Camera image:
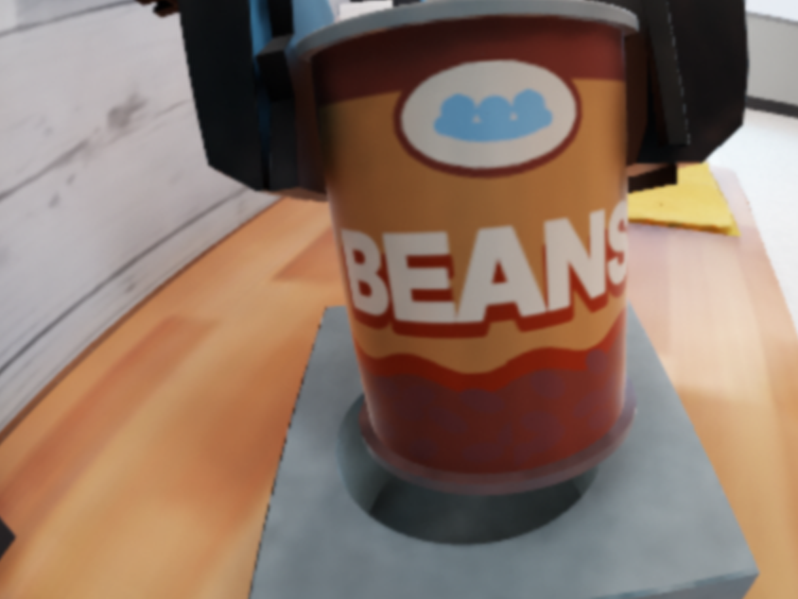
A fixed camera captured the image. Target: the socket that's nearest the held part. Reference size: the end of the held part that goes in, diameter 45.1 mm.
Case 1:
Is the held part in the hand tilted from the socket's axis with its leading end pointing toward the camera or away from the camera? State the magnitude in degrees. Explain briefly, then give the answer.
If it were straight, the held part would be seen about 48° from end-on
It's seen about 59° from end-on
Its upper end leans 59 - 48 = 11° away from the camera, so its leading end points toward the camera
Final answer: 11° toward
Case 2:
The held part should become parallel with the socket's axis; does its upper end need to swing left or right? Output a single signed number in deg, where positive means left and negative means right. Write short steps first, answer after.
Leading end at (497, 404)
50 mm back along its center line: (469, 83)
If it were straight, that would be at (489, 85)
The difference has a component of 18.5 px left
At about 7.9 px/mm, that's 18.5 / 7.9 = 2.3 mm
Its upper end leans asin(2.3 / 50) = 3° that way, so its leading end points right
Final answer: -3
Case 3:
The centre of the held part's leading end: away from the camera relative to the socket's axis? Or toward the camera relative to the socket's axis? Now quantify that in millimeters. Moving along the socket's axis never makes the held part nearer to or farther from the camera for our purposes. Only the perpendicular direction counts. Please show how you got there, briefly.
Leading end at (497, 404), socket at (468, 431)
Gap along the axis ≈ 4.9 mm
Pushed straight in, it lands at (498, 425)
Its miss has a component of 3.6 px away from the camera
Scale that way ≈ 4.12 px/mm
Offset = 3.6 / 4.12 = 0.9 mm
Final answer: 0.9 mm away
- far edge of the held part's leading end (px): (492, 345)
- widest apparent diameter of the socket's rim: 269 px
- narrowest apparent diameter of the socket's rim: 193 px
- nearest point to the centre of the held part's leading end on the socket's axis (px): (466, 409)
